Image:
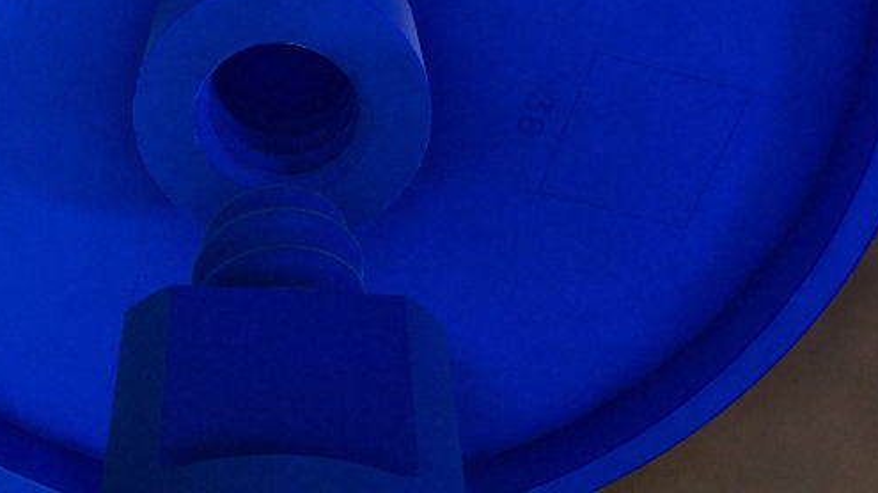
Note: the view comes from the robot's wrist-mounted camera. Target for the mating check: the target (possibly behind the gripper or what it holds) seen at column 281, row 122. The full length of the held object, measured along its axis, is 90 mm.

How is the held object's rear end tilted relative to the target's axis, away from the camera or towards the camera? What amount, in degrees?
away, 14°
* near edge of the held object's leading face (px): (280, 177)
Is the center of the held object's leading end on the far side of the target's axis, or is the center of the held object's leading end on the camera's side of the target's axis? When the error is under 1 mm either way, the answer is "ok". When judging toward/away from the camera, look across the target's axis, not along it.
far side
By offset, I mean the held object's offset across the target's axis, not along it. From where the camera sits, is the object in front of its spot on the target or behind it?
behind
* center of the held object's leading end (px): (279, 226)
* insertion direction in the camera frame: [0.02, -0.44, 0.90]
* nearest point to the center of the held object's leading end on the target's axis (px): (279, 196)
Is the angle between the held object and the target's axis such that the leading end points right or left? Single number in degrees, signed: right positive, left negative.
-1
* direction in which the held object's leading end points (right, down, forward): [0.01, -0.65, 0.76]
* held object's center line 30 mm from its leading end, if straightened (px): (276, 368)
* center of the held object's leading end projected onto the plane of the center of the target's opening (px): (281, 150)
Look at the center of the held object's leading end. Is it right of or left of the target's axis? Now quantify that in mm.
right, 0.1 mm
